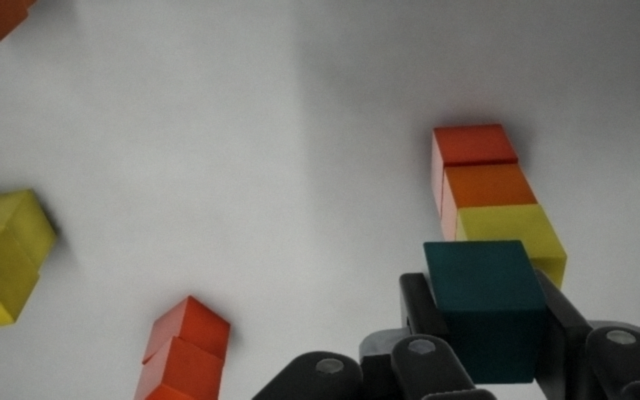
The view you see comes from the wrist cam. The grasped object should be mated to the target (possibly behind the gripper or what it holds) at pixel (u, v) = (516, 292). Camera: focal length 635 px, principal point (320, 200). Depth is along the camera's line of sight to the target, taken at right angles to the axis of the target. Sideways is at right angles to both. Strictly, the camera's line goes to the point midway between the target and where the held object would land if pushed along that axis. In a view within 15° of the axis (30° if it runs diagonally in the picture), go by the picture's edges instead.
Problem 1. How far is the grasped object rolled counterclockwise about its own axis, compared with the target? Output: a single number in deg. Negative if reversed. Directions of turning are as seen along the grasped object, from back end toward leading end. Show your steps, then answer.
Across its leading end, its midline runs from (419, 278) to (514, 276)
Matched to the target, that would run from (419, 279) to (514, 275)
So it's rolled about 2° clockwise
So: -2
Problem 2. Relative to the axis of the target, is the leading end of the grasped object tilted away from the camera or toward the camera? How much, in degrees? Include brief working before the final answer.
If it were straight, the grasped object would be seen about 43° from end-on
It's seen about 43° from end-on
Its back end leans 43 - 43 = 0°
So: 0 degrees
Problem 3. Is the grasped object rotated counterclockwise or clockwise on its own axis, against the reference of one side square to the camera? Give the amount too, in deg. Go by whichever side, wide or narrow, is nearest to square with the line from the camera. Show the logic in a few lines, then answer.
Across its leading end, its midline runs from (419, 278) to (514, 276)
Square to the camera, that would run from (420, 289) to (514, 264)
So it's rolled about 18° clockwise
So: clockwise, 18 degrees
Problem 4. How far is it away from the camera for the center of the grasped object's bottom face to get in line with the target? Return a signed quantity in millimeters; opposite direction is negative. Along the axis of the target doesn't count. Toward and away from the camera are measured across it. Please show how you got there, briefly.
Leading end at (466, 277), target at (516, 292)
Gap along the axis ≈ 6.3 mm
Pushed straight on, it lands at (462, 262)
Its miss has a component of 44.3 px toward the camera
Scale that way ≈ 2.63 px/mm
Offset = 44.3 / 2.63 = 16.8 mm
So: 16.8
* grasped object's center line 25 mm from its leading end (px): (487, 347)
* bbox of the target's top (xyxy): [467, 255, 569, 327]
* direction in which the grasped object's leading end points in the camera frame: [-0.01, -0.56, 0.83]
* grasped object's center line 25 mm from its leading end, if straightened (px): (487, 348)
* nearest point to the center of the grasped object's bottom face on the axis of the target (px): (522, 308)
